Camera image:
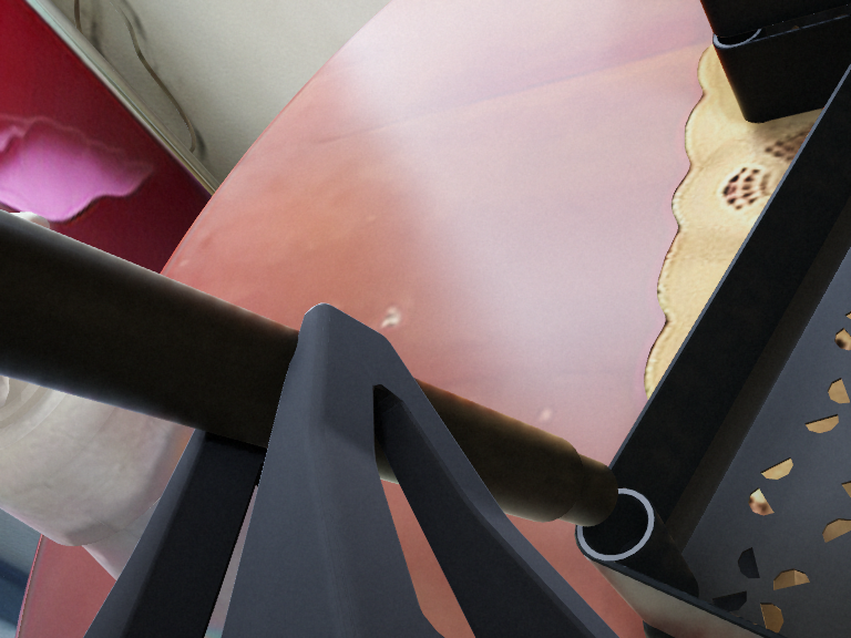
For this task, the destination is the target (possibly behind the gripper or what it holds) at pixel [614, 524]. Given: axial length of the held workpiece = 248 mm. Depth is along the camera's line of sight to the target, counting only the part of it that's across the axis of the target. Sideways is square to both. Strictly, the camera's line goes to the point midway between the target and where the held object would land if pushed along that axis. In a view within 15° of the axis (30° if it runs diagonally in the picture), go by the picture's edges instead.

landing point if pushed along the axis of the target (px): (612, 525)
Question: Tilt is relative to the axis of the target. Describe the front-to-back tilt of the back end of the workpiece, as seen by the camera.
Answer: Leaning toward the camera
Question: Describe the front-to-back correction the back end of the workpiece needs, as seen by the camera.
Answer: Leaning away from the camera
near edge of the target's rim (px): (631, 547)
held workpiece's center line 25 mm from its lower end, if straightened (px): (540, 426)
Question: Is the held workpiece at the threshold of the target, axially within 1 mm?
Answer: no
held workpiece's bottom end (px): (589, 493)
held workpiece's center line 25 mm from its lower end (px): (523, 471)
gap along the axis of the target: 13.4 mm
